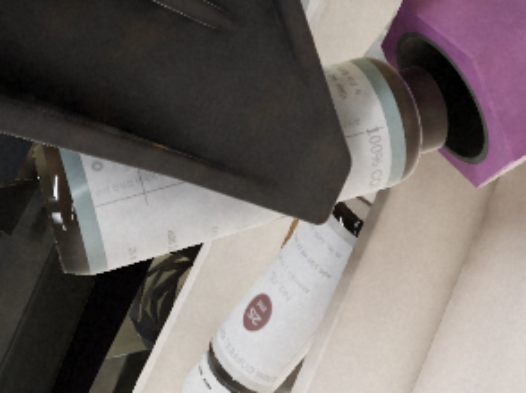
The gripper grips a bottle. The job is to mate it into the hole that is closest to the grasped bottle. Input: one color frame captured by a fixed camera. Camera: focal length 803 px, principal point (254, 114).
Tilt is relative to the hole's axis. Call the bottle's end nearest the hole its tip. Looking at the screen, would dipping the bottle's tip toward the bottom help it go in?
No
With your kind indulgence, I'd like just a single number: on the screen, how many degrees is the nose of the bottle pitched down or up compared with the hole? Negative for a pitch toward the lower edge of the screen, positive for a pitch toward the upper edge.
-12.9°
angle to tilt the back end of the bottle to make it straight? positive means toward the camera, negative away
-5.7°
